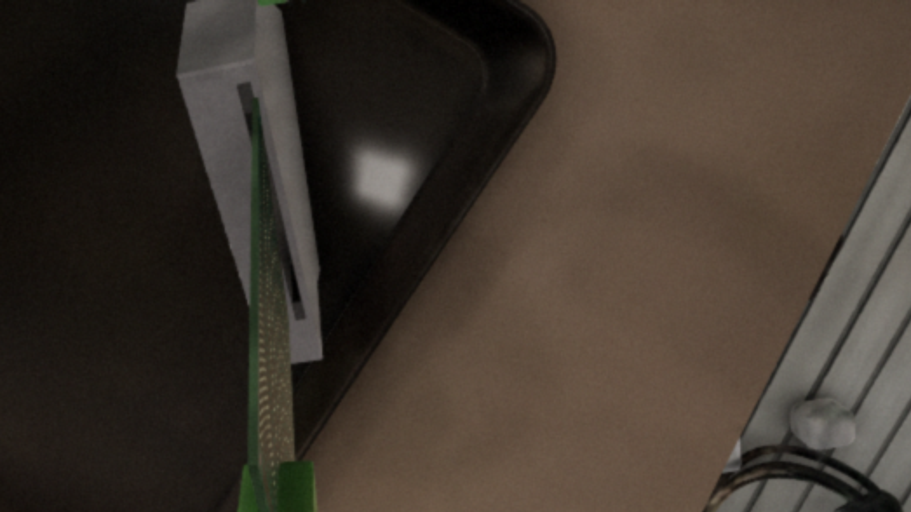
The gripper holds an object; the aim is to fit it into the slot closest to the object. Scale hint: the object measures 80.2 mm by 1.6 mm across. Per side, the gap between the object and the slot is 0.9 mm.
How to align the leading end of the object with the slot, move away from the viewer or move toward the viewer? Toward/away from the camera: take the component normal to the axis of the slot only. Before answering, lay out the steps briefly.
Leading end at x=273, y=223, slot at x=276, y=218
Gap along the axis ≈ 26.6 mm
Pushed straight in, it lands at x=272, y=171
Its miss has a component of 47.7 px toward the viewer
Scale that way ≈ 2.46 px/mm
Offset = 47.7 / 2.46 = 19.4 mm
Answer: away

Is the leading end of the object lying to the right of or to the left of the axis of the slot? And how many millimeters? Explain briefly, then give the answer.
Leading end at x=273, y=223, slot at x=276, y=218
Gap along the axis ≈ 26.6 mm
Pushed straight in, it lands at x=272, y=171
Its miss has a component of 3.3 px to the left
Scale that way ≈ 2.98 px/mm
Offset = 3.3 / 2.98 = 1.1 mm
Answer: left, 1.1 mm

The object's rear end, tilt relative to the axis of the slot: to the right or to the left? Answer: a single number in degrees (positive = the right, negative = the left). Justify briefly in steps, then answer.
Leading end at x=273, y=223
50 mm back along its center line: x=275, y=337
If it were straight, that would be at x=275, y=345
The difference has a component of 0.6 px to the right
At about 3.88 px/mm, that's 0.6 / 3.88 = 0.2 mm
Its rear end leans asin(0.2 / 50) = 0° that way
Answer: 0

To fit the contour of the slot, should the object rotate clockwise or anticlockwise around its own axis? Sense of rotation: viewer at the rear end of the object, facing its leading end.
anticlockwise

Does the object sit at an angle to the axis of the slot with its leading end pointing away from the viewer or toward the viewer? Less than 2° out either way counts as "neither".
away

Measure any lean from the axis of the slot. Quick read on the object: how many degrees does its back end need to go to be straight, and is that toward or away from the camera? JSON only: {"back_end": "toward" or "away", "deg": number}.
{"back_end": "away", "deg": 4}
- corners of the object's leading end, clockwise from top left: x=252, y=97, x=258, y=96, x=289, y=320, x=284, y=321
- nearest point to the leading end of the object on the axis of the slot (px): x=277, y=271
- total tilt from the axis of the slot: 4°
